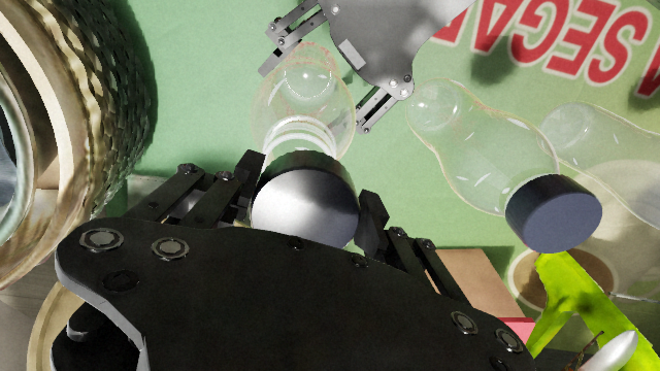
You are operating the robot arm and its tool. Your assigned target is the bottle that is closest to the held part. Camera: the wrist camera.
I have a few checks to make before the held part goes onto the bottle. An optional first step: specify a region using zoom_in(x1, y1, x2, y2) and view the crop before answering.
zoom_in(220, 90, 390, 260)
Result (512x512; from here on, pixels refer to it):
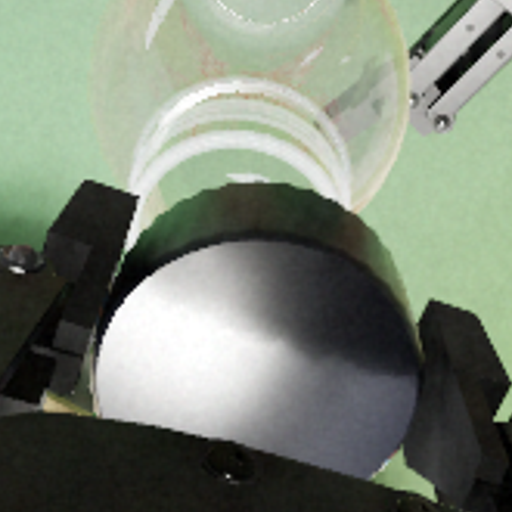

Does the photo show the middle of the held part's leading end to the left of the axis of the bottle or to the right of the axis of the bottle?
right

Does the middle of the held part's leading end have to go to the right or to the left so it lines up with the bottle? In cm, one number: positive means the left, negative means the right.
0.42

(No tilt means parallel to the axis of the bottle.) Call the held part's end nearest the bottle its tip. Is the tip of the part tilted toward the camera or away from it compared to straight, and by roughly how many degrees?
Away from the camera, 5°

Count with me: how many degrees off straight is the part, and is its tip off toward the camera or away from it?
5 degrees, away from the camera.

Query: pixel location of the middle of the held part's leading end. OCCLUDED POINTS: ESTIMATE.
(260, 322)

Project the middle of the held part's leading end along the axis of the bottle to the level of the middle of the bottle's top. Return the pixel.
(263, 263)

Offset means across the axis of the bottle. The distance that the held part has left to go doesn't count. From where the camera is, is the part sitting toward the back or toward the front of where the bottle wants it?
back

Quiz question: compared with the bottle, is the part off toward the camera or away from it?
Away from it

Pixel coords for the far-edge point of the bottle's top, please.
(230, 335)

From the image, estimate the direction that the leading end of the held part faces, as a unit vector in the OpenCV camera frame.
[-0.06, -0.42, 0.91]

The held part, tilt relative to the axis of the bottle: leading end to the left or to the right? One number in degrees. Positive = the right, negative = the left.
-1

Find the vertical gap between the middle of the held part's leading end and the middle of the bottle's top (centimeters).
1.65

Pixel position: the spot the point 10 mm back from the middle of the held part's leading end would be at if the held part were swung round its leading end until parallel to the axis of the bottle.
(258, 363)

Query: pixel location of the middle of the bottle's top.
(236, 240)
